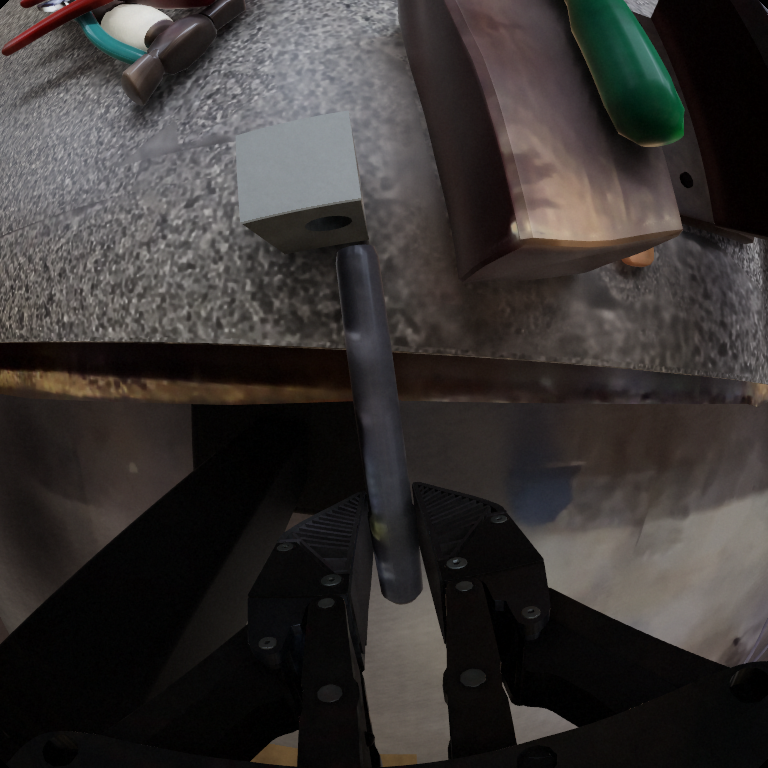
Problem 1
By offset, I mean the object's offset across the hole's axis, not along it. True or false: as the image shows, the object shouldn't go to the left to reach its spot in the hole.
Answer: False
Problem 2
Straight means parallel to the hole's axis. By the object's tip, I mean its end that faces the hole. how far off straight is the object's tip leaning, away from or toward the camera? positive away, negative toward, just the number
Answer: +4°
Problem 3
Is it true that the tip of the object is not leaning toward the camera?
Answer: Yes
